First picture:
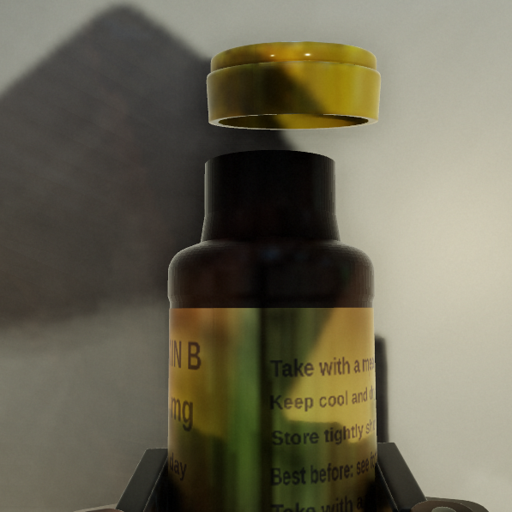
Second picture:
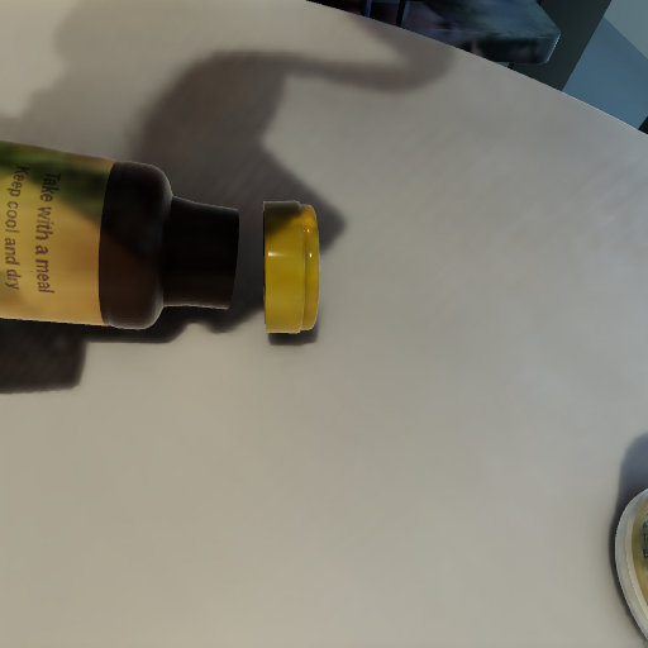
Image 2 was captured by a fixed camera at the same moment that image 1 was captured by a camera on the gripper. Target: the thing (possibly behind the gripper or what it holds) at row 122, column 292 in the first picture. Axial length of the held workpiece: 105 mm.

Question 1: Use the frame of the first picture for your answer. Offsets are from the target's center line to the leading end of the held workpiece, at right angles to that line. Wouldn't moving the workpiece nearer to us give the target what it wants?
Yes

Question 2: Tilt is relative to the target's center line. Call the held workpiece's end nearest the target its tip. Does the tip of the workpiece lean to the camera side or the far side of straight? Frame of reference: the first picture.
It leans to the far side, by 11°.

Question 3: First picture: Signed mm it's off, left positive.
5.5 mm

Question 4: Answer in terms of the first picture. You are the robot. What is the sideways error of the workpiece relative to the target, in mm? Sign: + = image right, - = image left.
-5.5 mm
